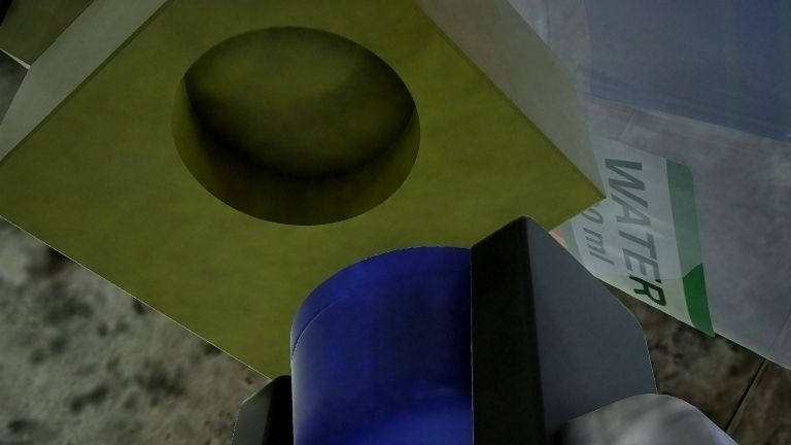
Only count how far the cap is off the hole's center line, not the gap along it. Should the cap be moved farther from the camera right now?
No
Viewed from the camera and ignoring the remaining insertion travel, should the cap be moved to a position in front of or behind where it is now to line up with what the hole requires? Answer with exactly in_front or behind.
in_front
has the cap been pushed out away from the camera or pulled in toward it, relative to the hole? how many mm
pushed out away from the camera, 8.7 mm
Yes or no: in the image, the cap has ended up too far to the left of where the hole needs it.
No
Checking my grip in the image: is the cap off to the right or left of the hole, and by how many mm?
Right, 16.1 mm
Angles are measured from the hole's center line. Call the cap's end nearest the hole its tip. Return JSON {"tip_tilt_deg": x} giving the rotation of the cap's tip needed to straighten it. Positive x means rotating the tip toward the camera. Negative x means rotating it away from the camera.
{"tip_tilt_deg": -2}
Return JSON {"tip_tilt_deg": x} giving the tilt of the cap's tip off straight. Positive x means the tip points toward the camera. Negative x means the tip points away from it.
{"tip_tilt_deg": 2}
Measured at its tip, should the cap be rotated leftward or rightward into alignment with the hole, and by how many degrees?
Rightward, 4°
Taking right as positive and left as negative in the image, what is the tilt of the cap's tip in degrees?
-4°
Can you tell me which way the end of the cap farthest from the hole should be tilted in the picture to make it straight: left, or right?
Left
